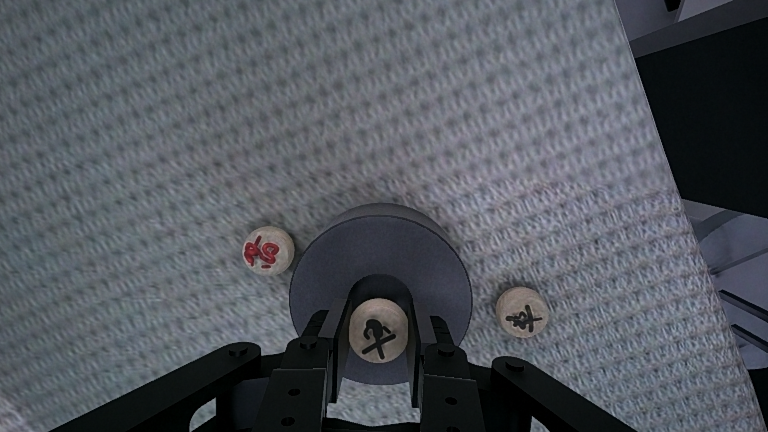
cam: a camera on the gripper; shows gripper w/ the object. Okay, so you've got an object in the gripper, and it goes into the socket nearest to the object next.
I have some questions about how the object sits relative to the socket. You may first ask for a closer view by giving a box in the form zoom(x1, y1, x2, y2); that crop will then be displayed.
zoom(310, 260, 430, 380)
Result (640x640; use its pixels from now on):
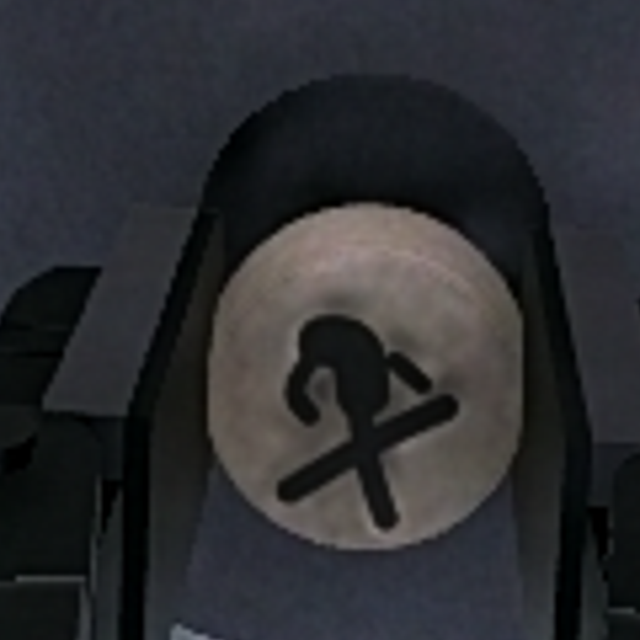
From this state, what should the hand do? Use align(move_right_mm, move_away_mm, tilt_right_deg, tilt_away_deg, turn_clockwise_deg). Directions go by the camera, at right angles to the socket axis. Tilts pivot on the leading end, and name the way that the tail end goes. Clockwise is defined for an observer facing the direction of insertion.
align(-0.5, -3.2, -1, 4, 0)
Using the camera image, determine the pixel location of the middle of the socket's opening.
[373, 240]
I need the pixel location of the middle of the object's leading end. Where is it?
[368, 343]
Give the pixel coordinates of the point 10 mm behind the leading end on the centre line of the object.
[364, 401]
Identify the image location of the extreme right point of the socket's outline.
[550, 258]
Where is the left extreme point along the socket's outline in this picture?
[196, 222]
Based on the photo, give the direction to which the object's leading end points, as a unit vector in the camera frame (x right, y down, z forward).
[0.02, -0.14, 0.99]
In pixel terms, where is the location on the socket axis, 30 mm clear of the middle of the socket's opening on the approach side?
[353, 433]
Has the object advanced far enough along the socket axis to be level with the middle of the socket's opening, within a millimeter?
no
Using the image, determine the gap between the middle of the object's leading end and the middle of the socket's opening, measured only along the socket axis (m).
0.012
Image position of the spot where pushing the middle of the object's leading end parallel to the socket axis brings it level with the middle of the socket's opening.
[375, 275]
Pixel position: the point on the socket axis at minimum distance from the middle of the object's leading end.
[366, 305]
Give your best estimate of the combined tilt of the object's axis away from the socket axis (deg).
4.3
